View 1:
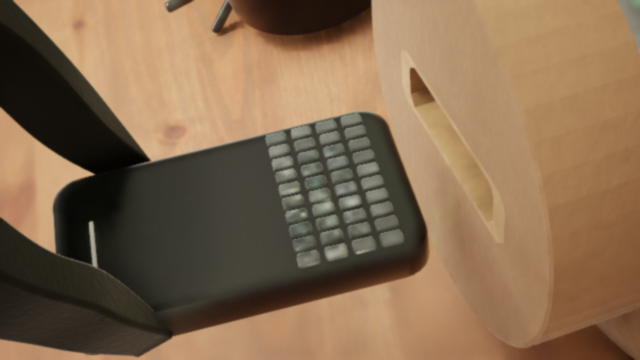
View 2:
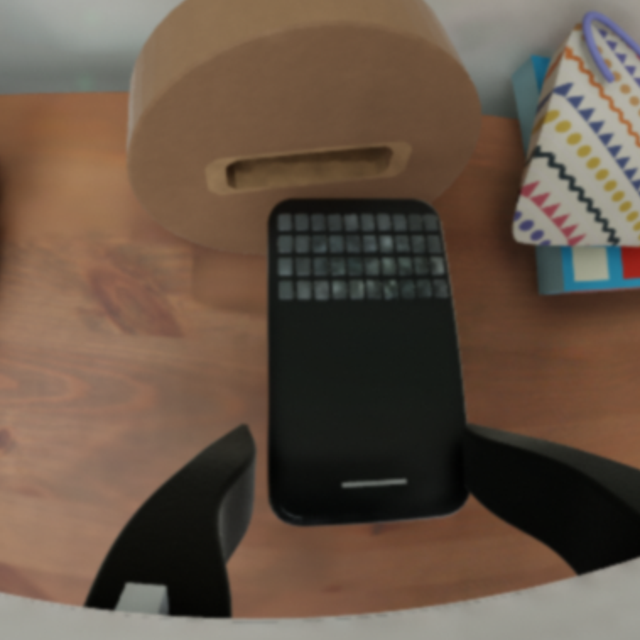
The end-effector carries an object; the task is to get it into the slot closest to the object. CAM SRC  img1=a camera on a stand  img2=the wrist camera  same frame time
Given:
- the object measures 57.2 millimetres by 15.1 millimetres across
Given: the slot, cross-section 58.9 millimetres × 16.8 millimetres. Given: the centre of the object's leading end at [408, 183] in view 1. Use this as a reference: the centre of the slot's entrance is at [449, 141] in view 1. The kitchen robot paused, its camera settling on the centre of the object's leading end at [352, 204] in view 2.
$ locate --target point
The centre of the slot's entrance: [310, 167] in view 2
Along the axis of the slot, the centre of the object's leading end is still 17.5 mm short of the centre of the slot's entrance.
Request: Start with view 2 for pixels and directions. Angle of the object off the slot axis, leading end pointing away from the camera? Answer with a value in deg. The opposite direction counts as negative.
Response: -0.9

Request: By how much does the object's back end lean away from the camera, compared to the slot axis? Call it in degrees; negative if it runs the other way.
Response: 0.9

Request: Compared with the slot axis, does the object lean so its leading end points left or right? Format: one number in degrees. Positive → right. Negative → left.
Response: 7.9

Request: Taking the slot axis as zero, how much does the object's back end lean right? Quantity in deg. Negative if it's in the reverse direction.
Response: -7.9
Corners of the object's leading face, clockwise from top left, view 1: [385, 110], [431, 232], [433, 261], [388, 140]
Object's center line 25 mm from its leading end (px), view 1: [322, 204]
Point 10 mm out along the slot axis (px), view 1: [417, 151]
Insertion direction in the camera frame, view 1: [0.94, -0.29, 0.17]
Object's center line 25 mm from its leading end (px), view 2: [358, 273]
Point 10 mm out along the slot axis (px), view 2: [315, 191]
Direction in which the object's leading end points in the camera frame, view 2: [0.00, -0.89, 0.45]
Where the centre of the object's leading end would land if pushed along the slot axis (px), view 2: [341, 163]
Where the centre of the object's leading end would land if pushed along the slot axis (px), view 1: [465, 165]

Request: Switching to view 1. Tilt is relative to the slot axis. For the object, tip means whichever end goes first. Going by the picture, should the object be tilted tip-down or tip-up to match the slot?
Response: tip-up

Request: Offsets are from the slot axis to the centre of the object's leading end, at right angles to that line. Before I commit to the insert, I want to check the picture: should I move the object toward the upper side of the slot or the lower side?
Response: Move it toward the upper side in the picture.

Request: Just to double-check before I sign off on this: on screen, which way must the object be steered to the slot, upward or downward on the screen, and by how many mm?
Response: Upward, 8 mm

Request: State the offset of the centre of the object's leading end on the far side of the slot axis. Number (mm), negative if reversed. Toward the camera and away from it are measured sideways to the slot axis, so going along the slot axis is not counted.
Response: -8

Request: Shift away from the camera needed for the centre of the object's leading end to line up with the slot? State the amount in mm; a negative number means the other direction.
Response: 8
